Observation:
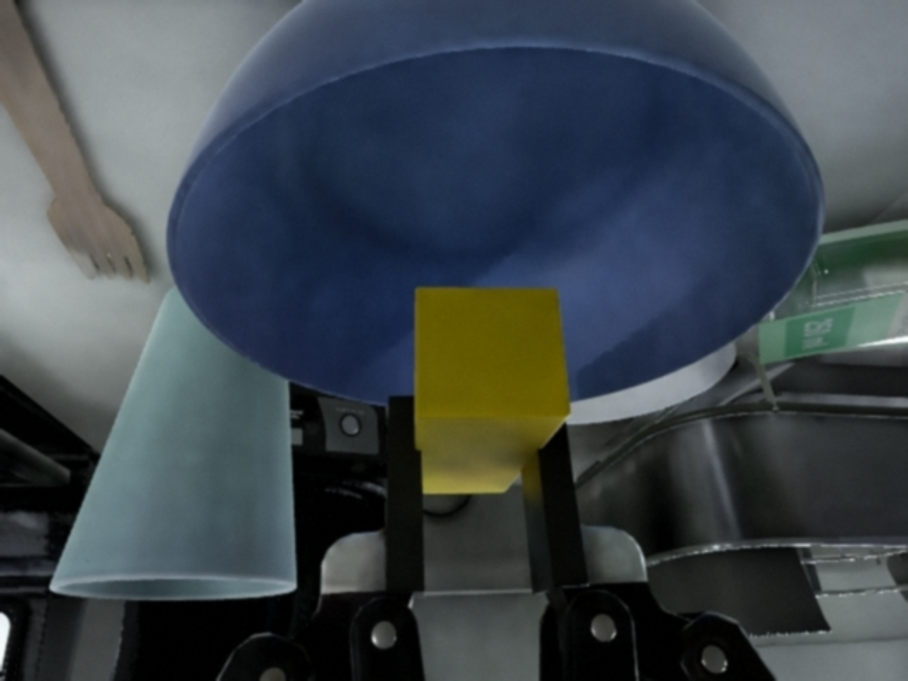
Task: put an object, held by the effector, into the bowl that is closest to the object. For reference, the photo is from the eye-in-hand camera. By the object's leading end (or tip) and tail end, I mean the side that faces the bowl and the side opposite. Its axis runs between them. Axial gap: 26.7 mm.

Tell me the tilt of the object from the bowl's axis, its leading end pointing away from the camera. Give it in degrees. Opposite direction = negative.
-4
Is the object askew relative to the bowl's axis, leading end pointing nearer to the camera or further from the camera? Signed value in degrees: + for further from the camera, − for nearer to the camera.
-4
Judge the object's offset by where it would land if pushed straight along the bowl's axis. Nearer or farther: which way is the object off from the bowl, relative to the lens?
Nearer
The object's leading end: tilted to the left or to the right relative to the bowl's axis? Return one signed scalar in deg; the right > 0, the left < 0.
1
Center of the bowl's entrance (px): [488, 304]
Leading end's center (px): [469, 365]
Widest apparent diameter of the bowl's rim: 635 px
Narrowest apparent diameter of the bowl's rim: 360 px
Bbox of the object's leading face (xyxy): [415, 285, 558, 413]
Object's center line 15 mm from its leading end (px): [471, 426]
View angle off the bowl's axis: 59°
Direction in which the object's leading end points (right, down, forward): [-0.02, -0.92, 0.39]
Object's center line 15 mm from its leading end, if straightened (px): [472, 424]
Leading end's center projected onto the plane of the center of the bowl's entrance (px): [464, 273]
